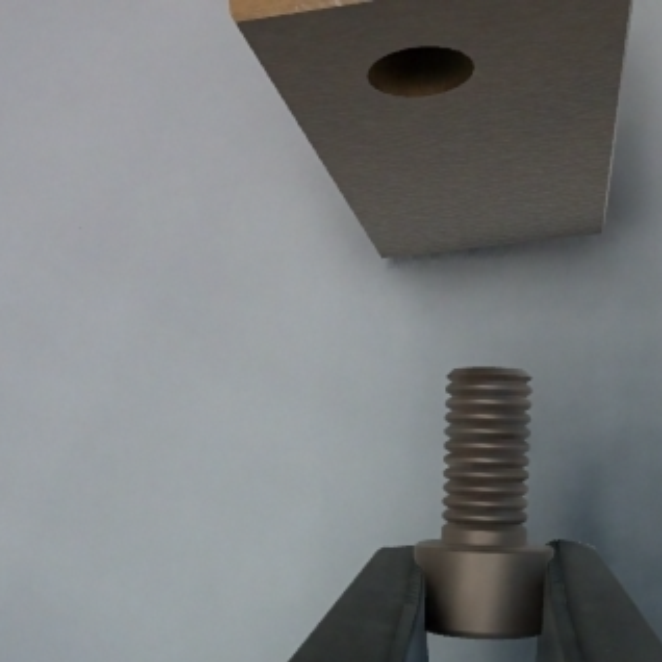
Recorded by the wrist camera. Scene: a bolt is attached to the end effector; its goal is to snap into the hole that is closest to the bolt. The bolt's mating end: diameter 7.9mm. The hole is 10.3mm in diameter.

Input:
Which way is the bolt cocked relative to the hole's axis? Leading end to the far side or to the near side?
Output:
near side

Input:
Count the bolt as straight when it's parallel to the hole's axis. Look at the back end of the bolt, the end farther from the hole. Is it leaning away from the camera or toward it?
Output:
Away

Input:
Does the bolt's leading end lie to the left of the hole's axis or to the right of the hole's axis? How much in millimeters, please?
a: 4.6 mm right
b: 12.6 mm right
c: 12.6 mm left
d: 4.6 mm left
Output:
a

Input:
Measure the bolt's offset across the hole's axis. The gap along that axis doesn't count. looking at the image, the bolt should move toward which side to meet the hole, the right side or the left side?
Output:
the left side

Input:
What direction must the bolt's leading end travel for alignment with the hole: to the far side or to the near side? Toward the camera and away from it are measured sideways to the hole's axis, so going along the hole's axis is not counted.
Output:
far side

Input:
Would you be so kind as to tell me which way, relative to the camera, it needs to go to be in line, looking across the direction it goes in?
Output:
Away from the camera

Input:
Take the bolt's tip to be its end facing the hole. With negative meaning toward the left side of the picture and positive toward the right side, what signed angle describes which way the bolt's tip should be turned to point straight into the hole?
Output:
-5°

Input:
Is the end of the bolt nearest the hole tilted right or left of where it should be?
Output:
right

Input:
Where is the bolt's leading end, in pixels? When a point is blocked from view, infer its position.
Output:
[489, 370]

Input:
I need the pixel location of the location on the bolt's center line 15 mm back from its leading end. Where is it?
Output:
[484, 533]

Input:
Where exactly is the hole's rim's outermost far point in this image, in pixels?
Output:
[423, 96]

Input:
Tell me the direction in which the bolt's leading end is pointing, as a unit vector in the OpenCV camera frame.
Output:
[0.02, -1.00, -0.07]

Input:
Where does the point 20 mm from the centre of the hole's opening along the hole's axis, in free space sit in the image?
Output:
[434, 278]

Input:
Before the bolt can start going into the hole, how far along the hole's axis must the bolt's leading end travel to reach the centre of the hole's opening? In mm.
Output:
30.0 mm

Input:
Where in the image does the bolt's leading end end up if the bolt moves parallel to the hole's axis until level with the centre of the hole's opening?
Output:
[468, 48]
